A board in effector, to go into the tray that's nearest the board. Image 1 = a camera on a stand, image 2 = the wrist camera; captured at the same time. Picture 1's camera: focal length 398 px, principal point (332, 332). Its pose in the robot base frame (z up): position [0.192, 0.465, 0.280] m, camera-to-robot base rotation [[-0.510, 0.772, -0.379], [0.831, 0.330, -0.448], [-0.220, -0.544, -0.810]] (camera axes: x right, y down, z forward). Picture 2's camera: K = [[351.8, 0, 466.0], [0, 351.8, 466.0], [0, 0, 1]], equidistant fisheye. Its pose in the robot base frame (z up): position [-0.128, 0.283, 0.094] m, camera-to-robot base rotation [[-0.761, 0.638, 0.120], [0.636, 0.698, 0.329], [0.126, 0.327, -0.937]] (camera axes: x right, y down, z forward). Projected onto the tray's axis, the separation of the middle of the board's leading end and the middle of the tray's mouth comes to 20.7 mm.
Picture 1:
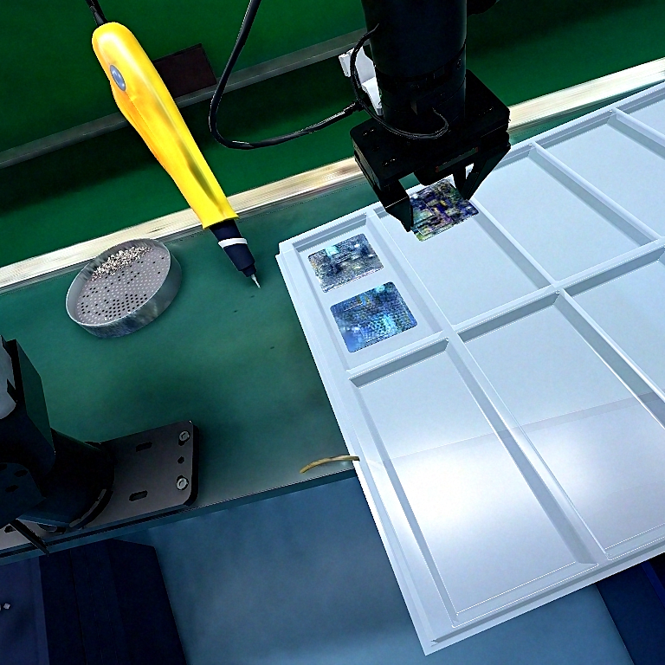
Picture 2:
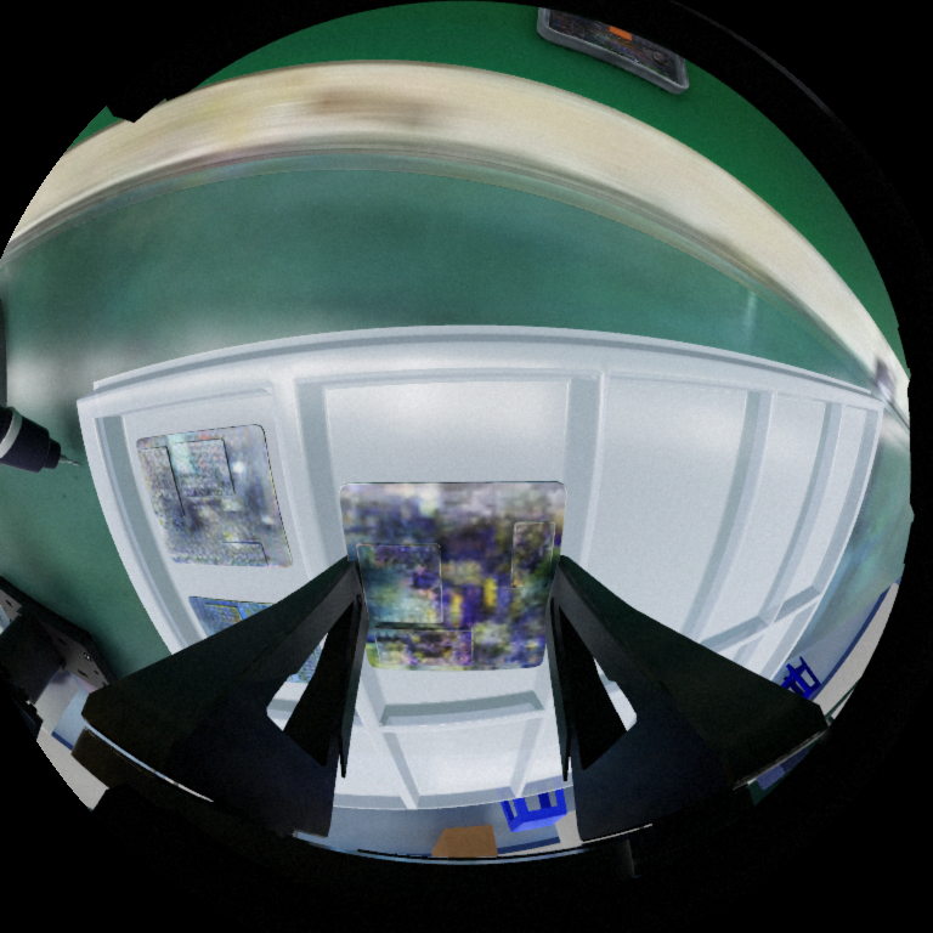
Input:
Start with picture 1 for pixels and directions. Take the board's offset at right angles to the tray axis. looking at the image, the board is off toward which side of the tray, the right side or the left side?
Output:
the left side
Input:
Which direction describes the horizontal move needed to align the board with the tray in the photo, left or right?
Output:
Right
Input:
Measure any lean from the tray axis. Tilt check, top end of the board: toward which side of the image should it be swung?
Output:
Right
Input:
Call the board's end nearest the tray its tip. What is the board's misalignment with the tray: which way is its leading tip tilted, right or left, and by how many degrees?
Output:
Right, 7 degrees
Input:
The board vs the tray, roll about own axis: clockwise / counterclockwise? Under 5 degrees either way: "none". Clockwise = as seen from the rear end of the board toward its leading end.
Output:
none
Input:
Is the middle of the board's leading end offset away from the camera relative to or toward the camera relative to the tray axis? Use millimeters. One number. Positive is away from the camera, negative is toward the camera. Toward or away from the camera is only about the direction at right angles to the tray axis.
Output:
23.2
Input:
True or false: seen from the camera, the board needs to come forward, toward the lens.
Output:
True
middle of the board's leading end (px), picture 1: (433, 209)
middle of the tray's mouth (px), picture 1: (450, 241)
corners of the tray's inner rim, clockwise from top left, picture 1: (372, 209), (450, 176), (553, 283), (452, 326)
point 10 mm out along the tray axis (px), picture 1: (451, 233)
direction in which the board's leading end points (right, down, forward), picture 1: [0.33, 0.55, 0.77]
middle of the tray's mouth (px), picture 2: (459, 613)
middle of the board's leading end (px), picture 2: (454, 592)
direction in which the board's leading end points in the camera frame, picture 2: [-0.02, -0.27, 0.96]
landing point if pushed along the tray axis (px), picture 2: (448, 553)
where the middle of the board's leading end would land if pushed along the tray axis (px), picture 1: (434, 225)
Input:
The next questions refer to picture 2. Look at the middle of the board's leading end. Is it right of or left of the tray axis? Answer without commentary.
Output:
left
